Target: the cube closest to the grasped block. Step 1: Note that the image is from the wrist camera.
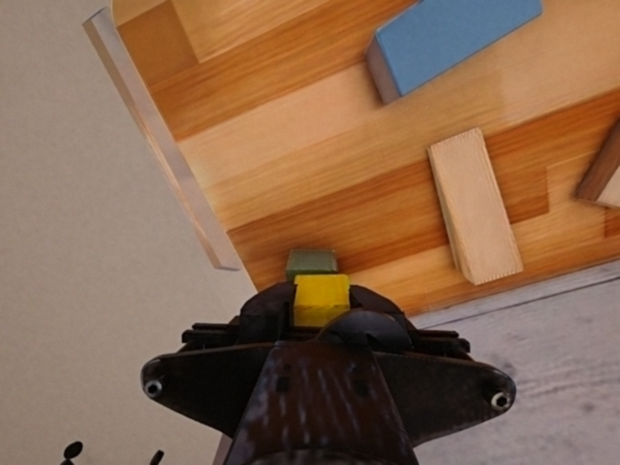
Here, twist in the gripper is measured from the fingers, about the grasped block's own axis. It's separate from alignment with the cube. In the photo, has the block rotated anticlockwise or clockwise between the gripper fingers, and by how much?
It has rotated 2° anticlockwise between the fingers.
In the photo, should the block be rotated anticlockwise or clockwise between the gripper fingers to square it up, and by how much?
It should be rotated 2° clockwise between the fingers.
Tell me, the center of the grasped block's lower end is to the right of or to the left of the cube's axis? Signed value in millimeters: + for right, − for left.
6.0
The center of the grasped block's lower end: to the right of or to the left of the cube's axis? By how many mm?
Right, 6.0 mm
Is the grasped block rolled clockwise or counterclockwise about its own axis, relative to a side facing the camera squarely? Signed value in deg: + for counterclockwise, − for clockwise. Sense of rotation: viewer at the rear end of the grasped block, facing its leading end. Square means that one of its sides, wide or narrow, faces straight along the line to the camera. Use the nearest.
2
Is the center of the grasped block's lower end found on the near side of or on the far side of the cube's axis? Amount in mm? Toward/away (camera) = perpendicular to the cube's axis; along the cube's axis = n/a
Near side, 0.3 mm
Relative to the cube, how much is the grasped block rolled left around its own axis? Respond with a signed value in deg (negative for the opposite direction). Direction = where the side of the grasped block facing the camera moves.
2
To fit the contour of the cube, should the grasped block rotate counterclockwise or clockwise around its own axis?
Clockwise
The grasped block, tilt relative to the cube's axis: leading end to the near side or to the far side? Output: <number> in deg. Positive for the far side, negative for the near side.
-1
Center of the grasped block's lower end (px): (322, 296)
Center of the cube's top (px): (311, 291)
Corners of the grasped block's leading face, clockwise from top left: (295, 274), (347, 273), (347, 316), (298, 317)
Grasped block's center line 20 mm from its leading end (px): (322, 319)
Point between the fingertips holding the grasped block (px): (321, 306)
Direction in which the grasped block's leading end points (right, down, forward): [0.04, -0.35, 0.94]
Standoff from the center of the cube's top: 4.7 mm
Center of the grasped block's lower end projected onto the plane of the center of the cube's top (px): (321, 291)
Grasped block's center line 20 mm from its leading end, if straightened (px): (322, 319)
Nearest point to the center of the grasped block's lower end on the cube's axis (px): (311, 296)
